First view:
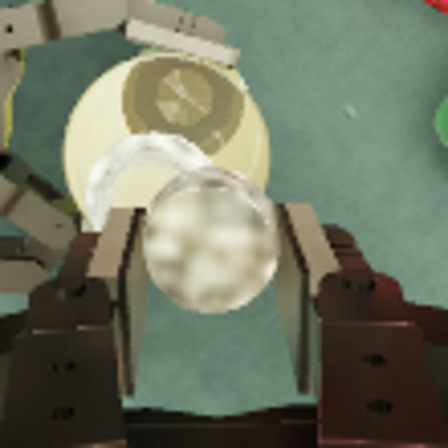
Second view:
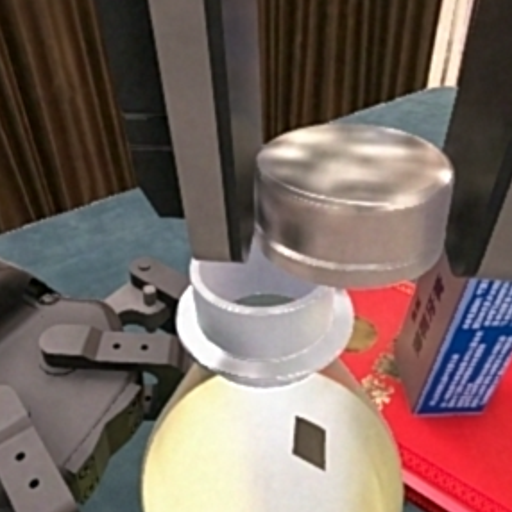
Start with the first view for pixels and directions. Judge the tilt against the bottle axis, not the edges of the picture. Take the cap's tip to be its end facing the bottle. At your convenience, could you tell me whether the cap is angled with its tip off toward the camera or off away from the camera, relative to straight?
Away
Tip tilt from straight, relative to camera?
2° away from the camera.
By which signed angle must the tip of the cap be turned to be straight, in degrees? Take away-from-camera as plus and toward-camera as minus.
-2°
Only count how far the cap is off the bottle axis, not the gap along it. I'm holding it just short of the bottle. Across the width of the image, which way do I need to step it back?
To the left.
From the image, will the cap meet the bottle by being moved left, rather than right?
Yes
